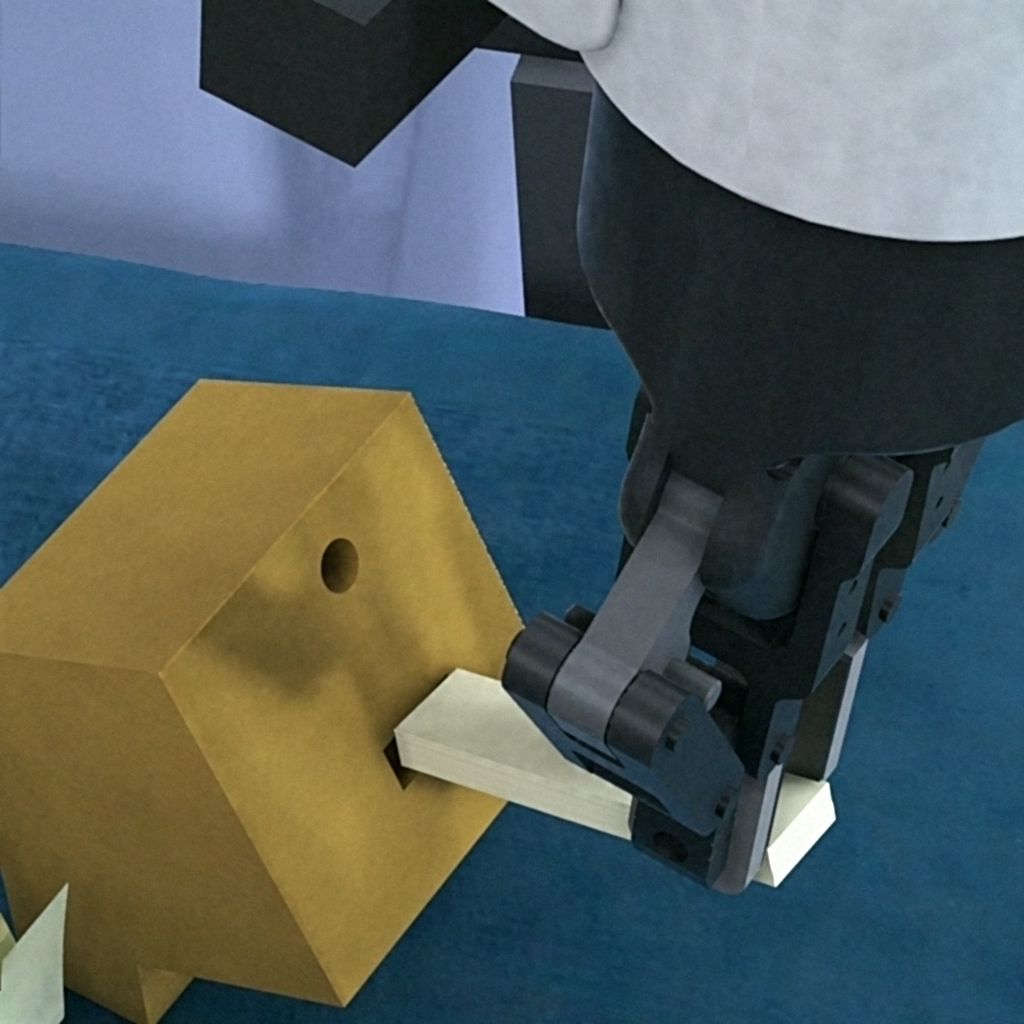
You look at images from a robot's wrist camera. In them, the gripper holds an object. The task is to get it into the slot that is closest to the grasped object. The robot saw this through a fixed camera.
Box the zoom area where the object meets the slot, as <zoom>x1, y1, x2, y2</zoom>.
<zoom>320, 570, 610, 860</zoom>
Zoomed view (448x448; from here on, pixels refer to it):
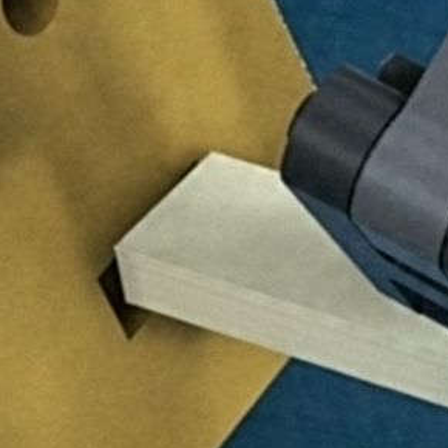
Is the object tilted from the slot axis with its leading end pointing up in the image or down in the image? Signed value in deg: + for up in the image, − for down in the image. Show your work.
Leading end at (169, 226)
20 mm back along its center line: (314, 272)
If it were straight, that would be at (305, 244)
The difference has a component of 26.0 px down in the image
At about 9.13 px/mm, that's 26.0 / 9.13 = 2.8 mm
Its tail end leans asin(2.8 / 20) = 8° that way, so its leading end points up in the image
=> 8
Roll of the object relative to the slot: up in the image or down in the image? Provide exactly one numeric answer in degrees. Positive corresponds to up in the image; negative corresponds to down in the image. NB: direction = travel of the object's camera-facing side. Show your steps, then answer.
Across its leading end, its midline runs from (120, 274) to (217, 179)
Matched to the slot, that would run from (122, 281) to (215, 171)
So it's rolled about 7° up in the image
=> 7
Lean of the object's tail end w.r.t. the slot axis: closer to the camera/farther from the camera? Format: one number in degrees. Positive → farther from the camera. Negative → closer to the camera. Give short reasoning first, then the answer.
If it were straight, the object would be seen about 49° from end-on
It's seen about 57° from end-on
Its tail end leans 57 - 49 = 8° farther from the camera, so its leading end points closer to the camera
=> 8
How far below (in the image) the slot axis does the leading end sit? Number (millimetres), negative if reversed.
-2.8
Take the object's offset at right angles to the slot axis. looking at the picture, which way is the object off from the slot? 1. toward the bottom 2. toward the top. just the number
2
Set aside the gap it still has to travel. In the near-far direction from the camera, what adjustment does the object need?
Move it farther from the camera.
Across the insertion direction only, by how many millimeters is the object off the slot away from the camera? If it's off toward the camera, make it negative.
-2.8 mm
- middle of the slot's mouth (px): (162, 250)
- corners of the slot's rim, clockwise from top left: (195, 159), (227, 221), (129, 341), (96, 279)
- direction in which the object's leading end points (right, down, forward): [-0.81, -0.22, 0.54]
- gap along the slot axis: 3.0 mm
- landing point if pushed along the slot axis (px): (149, 223)
